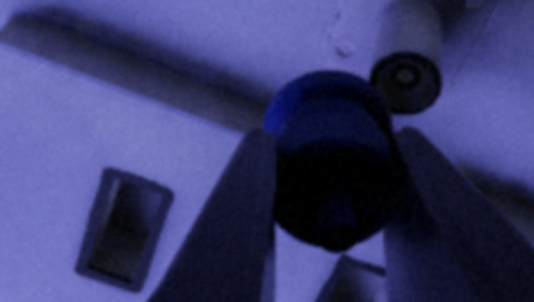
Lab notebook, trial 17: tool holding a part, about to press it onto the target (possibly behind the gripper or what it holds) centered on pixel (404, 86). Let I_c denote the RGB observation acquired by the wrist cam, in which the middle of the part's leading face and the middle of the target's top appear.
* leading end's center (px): (327, 125)
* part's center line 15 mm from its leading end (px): (336, 199)
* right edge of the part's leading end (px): (391, 127)
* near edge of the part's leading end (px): (332, 67)
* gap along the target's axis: 3.4 mm
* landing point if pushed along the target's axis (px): (330, 109)
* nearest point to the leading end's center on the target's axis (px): (404, 101)
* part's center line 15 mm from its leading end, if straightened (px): (312, 205)
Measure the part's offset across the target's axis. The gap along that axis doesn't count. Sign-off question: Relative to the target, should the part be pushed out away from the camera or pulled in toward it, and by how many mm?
In toward the camera, 4.3 mm
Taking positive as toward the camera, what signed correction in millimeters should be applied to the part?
+4.3 mm
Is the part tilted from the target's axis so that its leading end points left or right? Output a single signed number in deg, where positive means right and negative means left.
-8.9
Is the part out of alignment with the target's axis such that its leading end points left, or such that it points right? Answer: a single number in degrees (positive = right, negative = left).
-8.9
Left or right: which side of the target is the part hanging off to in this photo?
left
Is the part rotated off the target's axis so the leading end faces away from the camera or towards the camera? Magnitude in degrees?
3.6 deg away
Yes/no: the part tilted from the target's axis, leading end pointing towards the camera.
no
